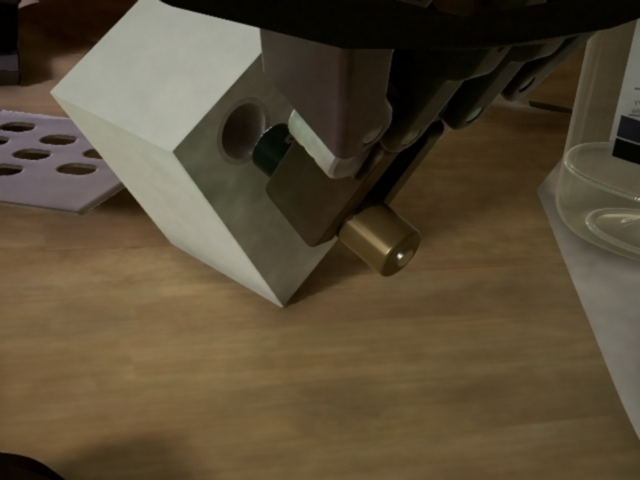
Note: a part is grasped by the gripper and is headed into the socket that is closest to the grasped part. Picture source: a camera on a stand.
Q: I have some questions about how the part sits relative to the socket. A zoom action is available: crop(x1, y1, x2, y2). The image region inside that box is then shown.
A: crop(190, 30, 440, 280)
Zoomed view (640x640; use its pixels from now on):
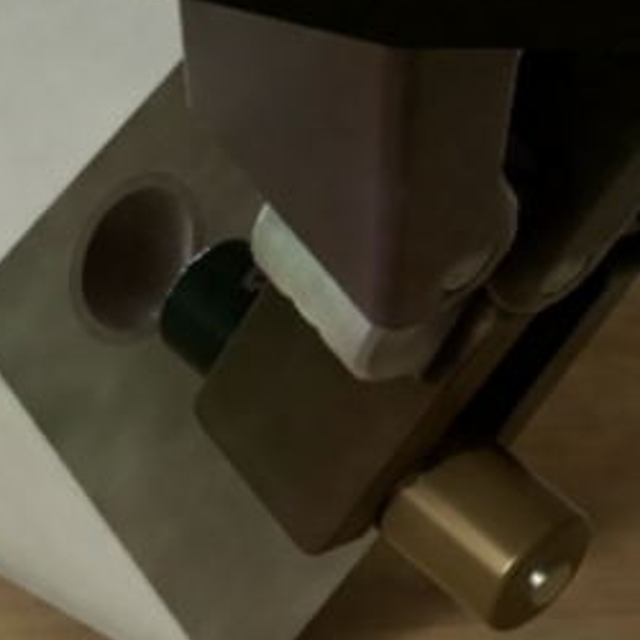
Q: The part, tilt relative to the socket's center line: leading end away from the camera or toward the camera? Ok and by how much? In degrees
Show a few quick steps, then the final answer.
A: If it were straight, the part would be seen about 49° from end-on
It's seen about 59° from end-on
Its rear end leans 59 - 49 = 10° away from the camera, so its leading end points toward the camera
So: 10° toward
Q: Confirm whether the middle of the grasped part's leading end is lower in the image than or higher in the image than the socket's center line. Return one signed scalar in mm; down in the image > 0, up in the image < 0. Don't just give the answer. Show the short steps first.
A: Leading end at x=204, y=289, socket at x=138, y=259
Gap along the axis ≈ 9.9 mm
Pushed straight in, it lands at x=139, y=261
Its miss has a component of 0.7 px down in the image
Scale that way ≈ 9.51 px/mm
Offset = 0.7 / 9.51 = 0.1 mm
So: 0.1
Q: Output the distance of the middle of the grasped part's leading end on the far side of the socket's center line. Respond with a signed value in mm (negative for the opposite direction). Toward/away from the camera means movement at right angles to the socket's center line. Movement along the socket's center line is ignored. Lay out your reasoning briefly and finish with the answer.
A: Leading end at x=204, y=289, socket at x=138, y=259
Gap along the axis ≈ 9.9 mm
Pushed straight in, it lands at x=139, y=261
Its miss has a component of 1.6 px away from the camera
Scale that way ≈ 6.49 px/mm
Offset = 1.6 / 6.49 = 0.2 mm
So: 0.2
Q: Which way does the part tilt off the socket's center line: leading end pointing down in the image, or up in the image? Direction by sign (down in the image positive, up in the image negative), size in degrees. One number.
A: -14
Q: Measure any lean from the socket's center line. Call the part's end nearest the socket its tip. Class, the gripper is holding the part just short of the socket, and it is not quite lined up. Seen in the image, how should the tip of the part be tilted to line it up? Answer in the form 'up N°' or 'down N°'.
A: down 14°
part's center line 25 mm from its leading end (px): x=370, y=430
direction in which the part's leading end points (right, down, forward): [-0.68, -0.60, 0.43]
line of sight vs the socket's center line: 47°
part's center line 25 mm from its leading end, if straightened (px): x=380, y=368
